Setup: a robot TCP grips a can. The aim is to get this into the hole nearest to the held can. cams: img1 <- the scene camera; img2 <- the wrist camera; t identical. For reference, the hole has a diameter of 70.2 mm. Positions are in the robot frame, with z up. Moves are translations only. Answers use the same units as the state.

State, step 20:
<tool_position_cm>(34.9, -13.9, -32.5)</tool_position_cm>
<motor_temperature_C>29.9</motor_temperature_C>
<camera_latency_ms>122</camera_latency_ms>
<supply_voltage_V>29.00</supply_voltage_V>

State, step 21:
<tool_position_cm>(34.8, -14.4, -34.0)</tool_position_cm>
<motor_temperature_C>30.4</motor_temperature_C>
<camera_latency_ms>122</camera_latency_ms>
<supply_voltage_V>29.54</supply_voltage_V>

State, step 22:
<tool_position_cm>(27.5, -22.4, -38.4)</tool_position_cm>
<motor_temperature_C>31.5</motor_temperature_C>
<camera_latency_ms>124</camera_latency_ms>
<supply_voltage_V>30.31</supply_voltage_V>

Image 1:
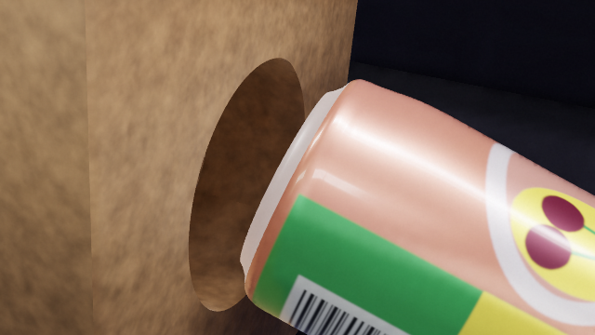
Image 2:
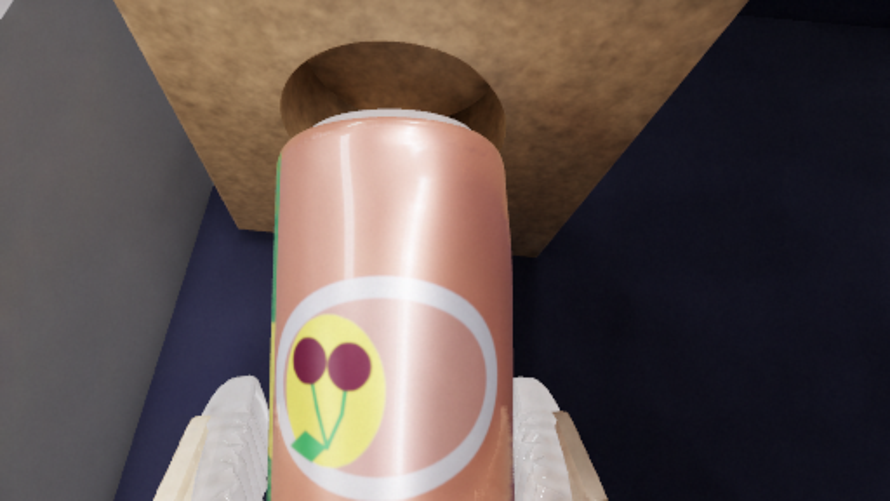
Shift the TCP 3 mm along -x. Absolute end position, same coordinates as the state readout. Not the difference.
(27.2, -22.4, -38.4)
